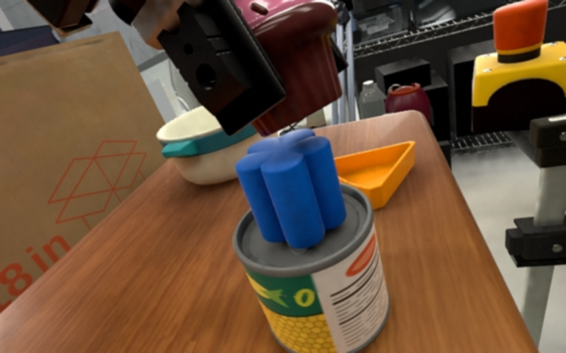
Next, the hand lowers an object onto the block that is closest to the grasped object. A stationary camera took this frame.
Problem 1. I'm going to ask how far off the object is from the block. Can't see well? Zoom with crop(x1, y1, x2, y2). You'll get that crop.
crop(200, 0, 480, 280)
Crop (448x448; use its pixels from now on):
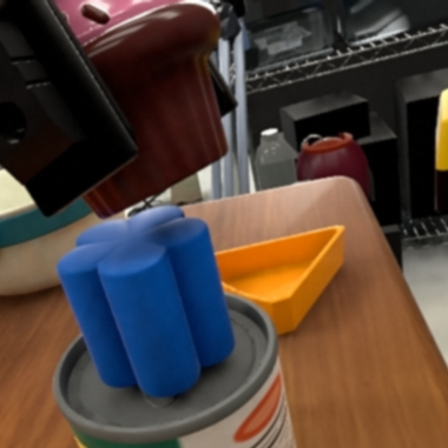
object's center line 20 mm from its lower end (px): [123, 106]
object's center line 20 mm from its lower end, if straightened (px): [140, 99]
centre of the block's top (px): [129, 237]
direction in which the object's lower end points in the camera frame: [0.47, 0.87, 0.17]
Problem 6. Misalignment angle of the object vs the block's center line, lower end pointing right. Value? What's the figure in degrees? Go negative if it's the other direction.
11
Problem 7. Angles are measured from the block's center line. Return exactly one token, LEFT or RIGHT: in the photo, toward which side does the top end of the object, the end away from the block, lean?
LEFT
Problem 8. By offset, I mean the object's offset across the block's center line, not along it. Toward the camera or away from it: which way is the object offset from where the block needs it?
Toward
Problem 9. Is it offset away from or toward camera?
Toward
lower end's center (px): [164, 187]
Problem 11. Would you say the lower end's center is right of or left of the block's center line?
right
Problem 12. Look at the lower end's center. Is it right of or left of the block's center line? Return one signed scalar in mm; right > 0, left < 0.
11.2
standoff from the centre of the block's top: 11.0 mm
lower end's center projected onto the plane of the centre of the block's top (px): [175, 229]
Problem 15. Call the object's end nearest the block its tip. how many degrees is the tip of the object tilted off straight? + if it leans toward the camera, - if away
+16°
